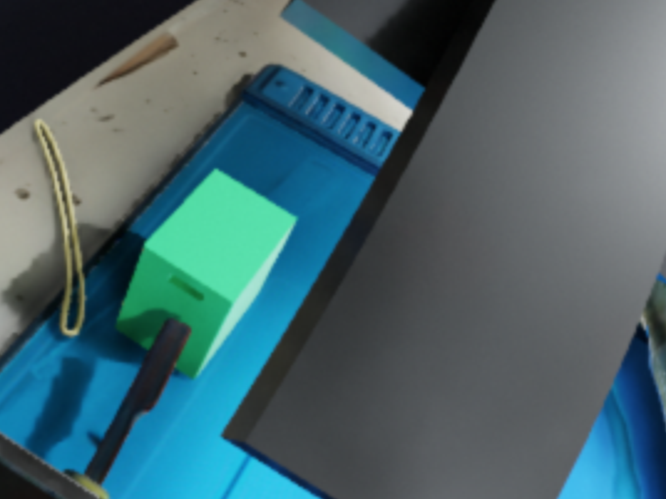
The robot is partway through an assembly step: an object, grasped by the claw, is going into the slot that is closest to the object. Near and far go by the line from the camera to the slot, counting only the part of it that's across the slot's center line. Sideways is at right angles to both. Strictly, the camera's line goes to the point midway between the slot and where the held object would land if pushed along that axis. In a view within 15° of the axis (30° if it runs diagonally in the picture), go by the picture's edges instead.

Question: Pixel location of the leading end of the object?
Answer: (181, 321)

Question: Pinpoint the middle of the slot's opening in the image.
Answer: (185, 287)

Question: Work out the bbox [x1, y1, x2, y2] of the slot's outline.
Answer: [167, 273, 203, 301]

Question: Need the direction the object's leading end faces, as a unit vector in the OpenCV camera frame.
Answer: [0.43, -0.64, 0.63]

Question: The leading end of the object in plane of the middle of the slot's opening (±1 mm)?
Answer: no

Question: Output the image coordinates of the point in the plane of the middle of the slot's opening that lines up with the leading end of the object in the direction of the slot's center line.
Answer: (191, 310)

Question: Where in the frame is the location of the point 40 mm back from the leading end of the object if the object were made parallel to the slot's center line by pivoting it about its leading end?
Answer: (80, 444)

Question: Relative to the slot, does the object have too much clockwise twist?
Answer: Yes.

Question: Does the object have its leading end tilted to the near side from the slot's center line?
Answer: yes

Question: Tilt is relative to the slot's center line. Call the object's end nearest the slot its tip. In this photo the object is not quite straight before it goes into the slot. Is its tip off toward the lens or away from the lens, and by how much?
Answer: Toward the lens, 6°

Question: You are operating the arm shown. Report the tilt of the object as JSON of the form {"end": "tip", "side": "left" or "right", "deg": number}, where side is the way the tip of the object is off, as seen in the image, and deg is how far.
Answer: {"end": "tip", "side": "left", "deg": 8}

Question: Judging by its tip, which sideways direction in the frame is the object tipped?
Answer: Left

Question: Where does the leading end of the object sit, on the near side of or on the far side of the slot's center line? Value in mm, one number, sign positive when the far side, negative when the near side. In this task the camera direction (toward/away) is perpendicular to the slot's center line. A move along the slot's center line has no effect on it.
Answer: 4.9

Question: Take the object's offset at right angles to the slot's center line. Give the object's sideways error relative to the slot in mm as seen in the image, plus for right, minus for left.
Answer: +4.1 mm

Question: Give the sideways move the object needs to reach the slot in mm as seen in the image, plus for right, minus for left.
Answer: -4.1 mm

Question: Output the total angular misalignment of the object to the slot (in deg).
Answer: 10 degrees
